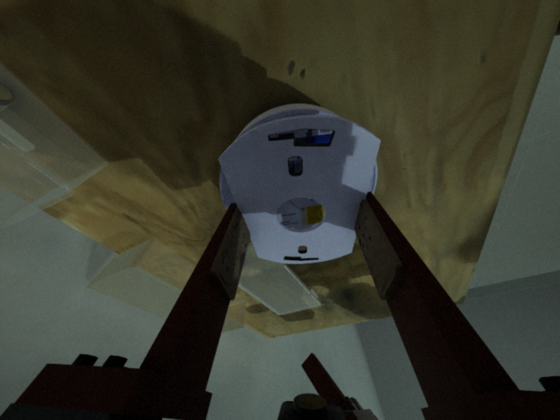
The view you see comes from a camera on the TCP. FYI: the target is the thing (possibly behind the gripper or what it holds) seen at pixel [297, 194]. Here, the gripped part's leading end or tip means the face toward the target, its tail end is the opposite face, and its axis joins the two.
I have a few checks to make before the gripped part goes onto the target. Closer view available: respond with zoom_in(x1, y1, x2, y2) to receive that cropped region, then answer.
zoom_in(150, 10, 480, 340)
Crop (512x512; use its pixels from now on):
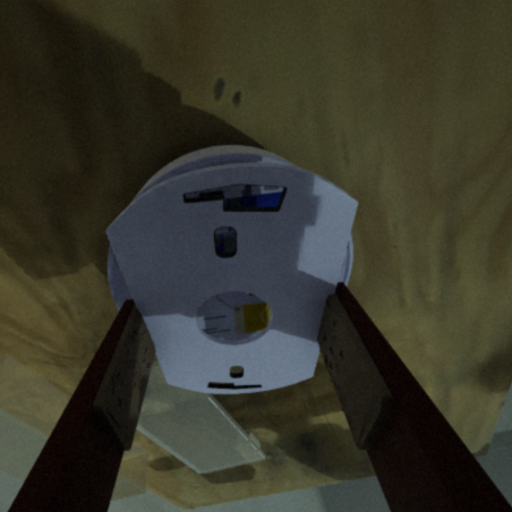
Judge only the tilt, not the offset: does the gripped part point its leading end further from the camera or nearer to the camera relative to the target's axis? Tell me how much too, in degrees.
4.8° nearer
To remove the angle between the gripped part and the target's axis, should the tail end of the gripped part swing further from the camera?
No
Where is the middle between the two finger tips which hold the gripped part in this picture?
(231, 320)
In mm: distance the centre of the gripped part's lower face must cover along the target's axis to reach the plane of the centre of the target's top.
24 mm
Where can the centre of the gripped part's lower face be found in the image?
(231, 316)
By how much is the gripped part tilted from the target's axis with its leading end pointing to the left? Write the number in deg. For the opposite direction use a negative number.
-4.4
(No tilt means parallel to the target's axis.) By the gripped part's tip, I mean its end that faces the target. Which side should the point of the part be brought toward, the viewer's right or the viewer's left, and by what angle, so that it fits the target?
The viewer's left, 4.4°
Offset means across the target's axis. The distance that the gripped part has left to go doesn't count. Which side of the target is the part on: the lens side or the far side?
the lens side
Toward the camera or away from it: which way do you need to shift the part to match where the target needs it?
Away
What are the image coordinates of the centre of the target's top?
(228, 286)
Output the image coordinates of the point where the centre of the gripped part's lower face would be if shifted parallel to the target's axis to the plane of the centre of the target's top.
(226, 278)
